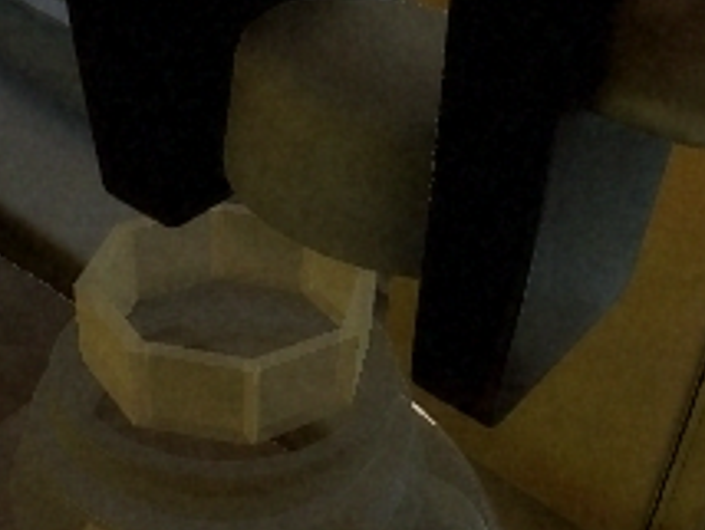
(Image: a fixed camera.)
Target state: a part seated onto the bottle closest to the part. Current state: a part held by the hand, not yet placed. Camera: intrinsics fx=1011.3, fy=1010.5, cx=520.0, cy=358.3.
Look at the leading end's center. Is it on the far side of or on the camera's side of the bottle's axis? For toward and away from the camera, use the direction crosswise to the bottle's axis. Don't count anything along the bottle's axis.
Far side
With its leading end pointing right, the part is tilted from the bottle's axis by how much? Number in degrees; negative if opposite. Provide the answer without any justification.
-3.9
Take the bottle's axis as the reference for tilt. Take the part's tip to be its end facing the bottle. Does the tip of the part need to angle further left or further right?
Further right
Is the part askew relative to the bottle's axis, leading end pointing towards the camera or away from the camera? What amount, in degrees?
1.6 deg towards
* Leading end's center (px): (401,185)
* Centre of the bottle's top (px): (233,277)
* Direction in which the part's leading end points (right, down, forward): [-0.25, 0.78, 0.58]
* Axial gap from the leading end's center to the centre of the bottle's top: 6.1 mm
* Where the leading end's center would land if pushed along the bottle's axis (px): (393,247)
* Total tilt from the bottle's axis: 4.2 deg
